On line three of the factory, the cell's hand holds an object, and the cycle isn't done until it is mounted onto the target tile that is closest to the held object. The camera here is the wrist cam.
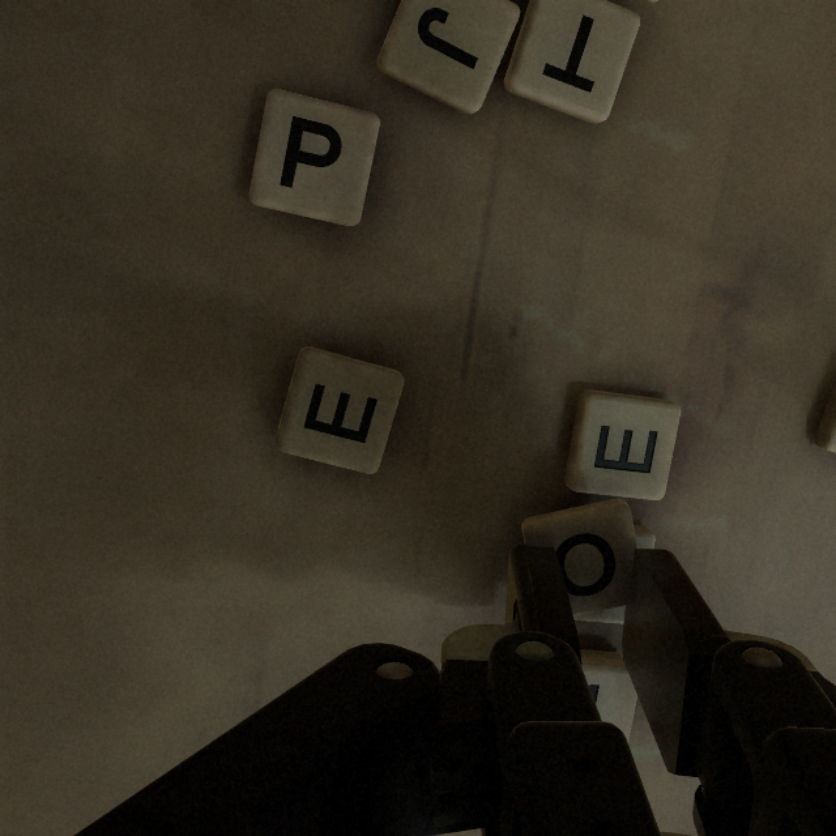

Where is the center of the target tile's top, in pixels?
[602, 576]

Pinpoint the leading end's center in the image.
[581, 555]

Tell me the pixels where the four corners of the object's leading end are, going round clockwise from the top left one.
[519, 518], [624, 495], [641, 592], [538, 614]

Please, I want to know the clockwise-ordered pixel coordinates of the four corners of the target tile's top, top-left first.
[563, 522], [659, 532], [641, 627], [546, 620]

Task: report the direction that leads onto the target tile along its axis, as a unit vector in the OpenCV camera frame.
[-0.16, -0.18, 0.97]

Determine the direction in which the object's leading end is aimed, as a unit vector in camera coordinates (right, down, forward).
[-0.04, -0.25, 0.97]

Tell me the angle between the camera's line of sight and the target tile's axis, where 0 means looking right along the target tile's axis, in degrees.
28°

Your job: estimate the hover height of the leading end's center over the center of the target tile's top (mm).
7.1 mm

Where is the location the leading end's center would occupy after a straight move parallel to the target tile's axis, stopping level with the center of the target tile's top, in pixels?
[568, 543]

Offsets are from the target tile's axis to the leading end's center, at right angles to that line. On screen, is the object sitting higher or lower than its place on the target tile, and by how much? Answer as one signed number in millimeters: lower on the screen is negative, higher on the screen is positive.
+6.8 mm

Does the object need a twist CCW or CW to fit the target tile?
It needs a 21° twist CW.

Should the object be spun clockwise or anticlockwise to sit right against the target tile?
clockwise

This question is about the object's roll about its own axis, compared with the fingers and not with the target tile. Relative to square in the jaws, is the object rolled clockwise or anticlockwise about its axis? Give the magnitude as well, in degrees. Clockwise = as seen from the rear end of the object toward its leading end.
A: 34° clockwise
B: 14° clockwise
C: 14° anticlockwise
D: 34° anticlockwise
C

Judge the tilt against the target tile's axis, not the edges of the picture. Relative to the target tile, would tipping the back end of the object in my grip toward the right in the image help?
Yes

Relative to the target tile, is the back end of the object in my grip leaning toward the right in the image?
No
